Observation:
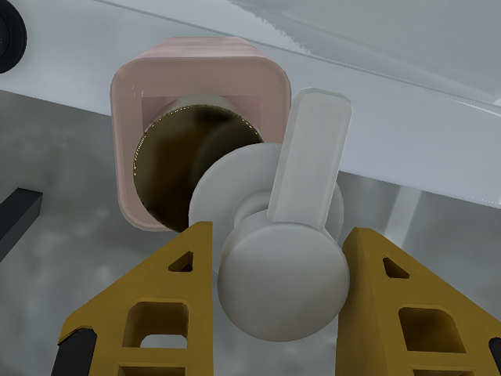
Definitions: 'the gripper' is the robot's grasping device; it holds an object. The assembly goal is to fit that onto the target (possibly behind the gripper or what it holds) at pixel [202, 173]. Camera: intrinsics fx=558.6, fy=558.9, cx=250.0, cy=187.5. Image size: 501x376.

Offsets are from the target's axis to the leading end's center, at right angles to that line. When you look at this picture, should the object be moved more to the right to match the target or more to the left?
left
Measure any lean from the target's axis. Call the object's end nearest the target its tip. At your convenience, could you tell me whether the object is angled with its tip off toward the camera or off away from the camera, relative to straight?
Toward
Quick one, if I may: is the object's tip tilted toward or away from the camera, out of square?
Toward
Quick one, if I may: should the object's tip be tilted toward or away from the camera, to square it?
Away
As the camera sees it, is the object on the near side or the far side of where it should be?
the far side
